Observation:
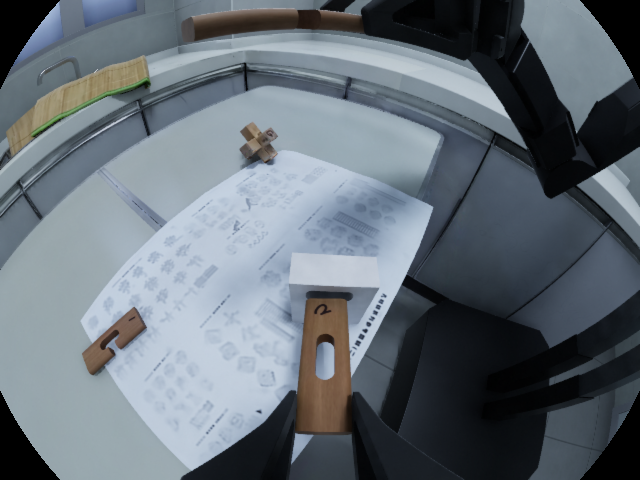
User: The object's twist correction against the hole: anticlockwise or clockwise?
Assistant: The twist correction is clockwise.
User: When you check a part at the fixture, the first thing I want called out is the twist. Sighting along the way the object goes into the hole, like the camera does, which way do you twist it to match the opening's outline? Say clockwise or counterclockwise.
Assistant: clockwise
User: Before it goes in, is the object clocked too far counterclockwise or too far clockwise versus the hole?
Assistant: counterclockwise
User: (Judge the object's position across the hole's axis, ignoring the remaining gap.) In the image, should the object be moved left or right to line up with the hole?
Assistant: Right
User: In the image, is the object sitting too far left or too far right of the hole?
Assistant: Left
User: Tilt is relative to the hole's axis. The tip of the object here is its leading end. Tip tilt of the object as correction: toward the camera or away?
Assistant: As correction, the tip should be tilted 16° toward the camera.
